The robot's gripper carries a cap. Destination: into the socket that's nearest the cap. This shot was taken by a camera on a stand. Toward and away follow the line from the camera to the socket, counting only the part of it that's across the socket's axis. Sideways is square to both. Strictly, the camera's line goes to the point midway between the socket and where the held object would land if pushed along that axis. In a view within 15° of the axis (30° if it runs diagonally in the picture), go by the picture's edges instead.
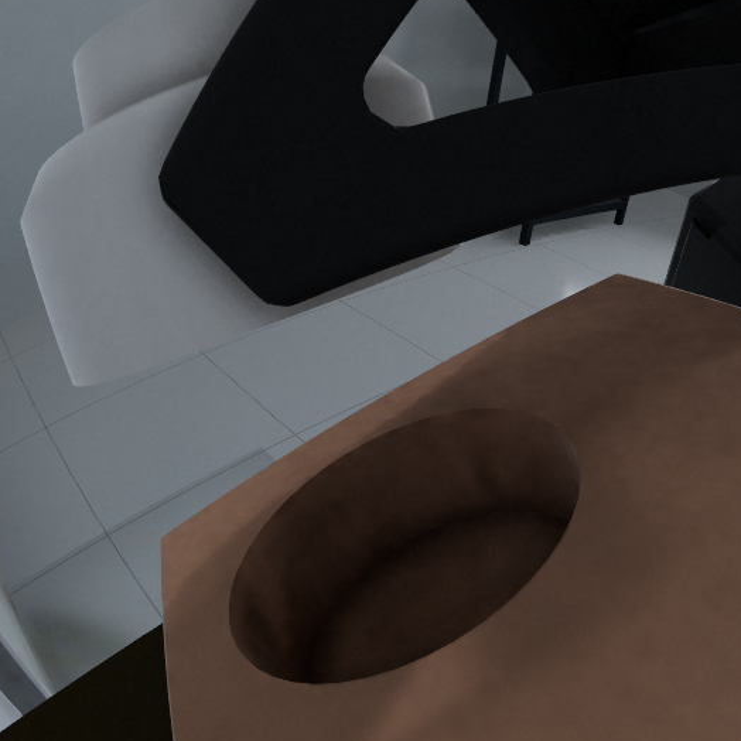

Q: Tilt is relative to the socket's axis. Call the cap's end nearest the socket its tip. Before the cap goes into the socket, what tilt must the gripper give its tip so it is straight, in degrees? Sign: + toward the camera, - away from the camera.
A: -3°
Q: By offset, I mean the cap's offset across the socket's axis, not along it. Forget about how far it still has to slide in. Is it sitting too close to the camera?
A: No
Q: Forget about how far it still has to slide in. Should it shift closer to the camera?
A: Yes
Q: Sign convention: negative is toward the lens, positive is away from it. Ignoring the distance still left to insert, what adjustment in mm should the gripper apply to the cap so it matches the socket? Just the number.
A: -8.1
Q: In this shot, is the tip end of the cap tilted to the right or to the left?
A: It's tilted to the left.
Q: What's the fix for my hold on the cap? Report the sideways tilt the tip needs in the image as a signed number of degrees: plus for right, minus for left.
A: 10°
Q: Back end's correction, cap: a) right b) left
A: b
